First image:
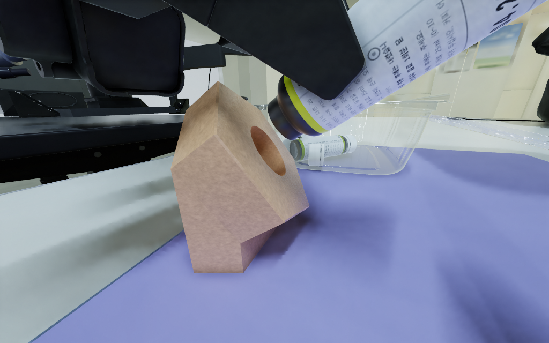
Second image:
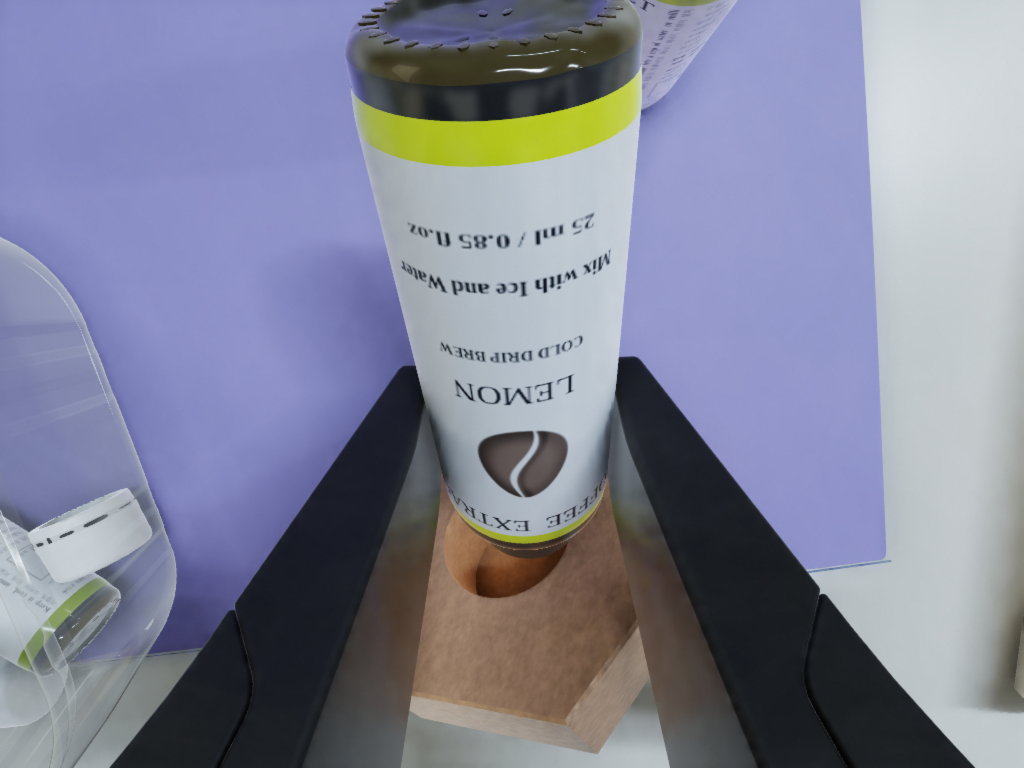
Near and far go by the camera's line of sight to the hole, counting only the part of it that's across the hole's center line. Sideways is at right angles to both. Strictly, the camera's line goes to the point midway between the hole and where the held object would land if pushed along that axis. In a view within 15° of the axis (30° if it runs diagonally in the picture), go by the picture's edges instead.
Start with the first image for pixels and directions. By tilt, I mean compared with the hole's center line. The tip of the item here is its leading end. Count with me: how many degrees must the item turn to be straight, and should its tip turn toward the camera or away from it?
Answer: 15.5 degrees, toward the camera.
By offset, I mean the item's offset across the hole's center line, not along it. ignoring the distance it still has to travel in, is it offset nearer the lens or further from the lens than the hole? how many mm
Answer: nearer the lens, 7.9 mm
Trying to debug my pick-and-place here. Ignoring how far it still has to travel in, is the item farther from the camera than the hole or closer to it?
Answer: Closer
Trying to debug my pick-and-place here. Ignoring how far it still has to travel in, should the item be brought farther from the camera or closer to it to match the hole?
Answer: Farther
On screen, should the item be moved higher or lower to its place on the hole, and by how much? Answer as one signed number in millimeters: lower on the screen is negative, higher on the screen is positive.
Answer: -6.7 mm
